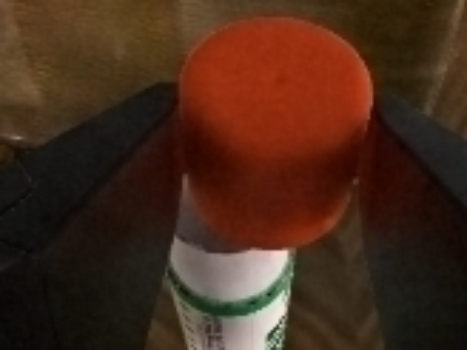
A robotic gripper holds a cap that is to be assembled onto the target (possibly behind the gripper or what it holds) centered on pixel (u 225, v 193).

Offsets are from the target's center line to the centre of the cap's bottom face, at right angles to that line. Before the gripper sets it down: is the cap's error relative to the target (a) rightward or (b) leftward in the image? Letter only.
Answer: a
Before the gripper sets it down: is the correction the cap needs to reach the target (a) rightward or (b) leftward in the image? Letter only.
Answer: b
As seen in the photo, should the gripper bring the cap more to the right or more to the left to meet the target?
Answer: It should bring it more to the left.
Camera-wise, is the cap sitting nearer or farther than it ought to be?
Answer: nearer
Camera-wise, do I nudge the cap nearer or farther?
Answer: farther
